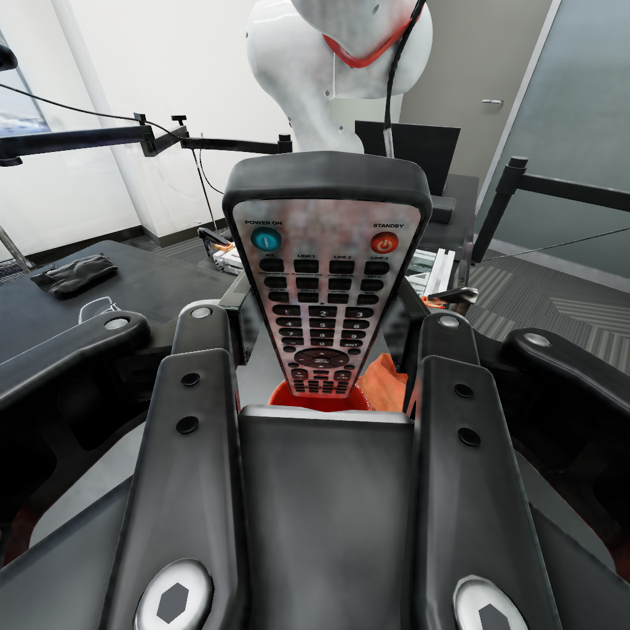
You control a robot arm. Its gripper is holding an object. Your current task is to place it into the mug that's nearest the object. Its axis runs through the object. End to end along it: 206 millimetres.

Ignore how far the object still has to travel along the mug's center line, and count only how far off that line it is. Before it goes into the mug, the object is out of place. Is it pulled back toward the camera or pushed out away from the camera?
Pushed out
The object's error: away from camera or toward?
Away from the camera.
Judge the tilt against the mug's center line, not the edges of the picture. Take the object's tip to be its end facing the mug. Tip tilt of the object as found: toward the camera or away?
As found, the tip is tilted 20° away from the camera.
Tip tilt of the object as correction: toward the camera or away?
As correction, the tip should be tilted 20° toward the camera.
